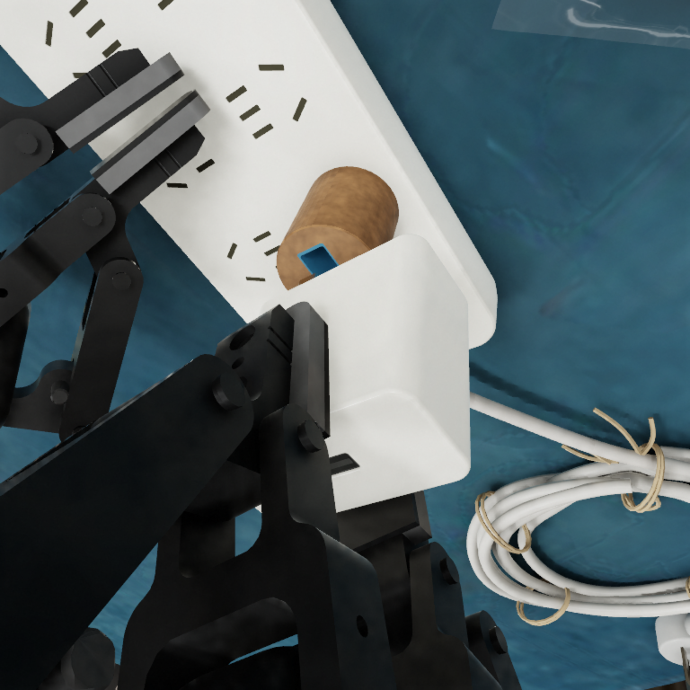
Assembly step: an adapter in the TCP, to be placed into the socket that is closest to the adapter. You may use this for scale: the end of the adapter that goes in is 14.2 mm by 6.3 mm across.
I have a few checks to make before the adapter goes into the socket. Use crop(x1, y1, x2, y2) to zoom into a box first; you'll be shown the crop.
crop(270, 230, 410, 370)
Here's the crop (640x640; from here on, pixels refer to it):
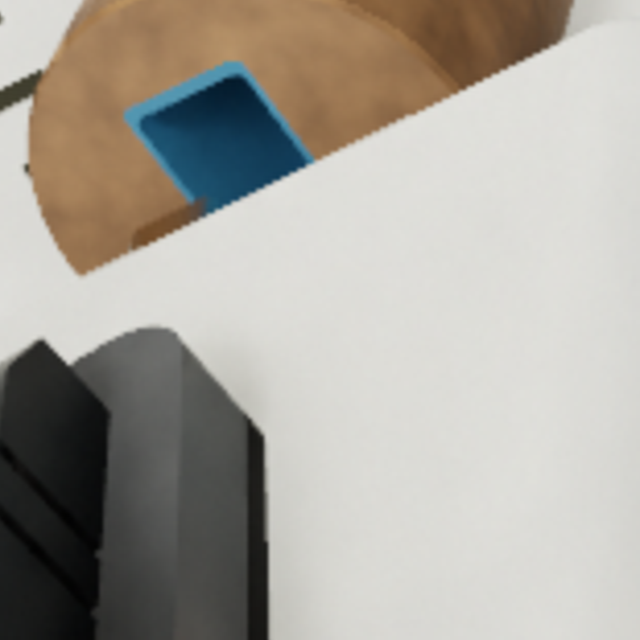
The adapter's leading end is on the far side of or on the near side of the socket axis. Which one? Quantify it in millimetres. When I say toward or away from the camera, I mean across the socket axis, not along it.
Far side, 4.0 mm
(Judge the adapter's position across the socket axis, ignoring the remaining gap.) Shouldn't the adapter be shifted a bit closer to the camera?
Yes
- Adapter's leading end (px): [238, 288]
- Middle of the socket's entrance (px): [261, 194]
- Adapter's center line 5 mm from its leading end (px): [225, 338]
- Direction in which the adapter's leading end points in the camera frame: [0.14, -0.68, 0.72]
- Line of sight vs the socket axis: 38°
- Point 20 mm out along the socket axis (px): [180, 393]
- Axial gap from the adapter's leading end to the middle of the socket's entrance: 4.6 mm
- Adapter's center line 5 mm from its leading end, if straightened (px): [218, 337]
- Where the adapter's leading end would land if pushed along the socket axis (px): [255, 245]
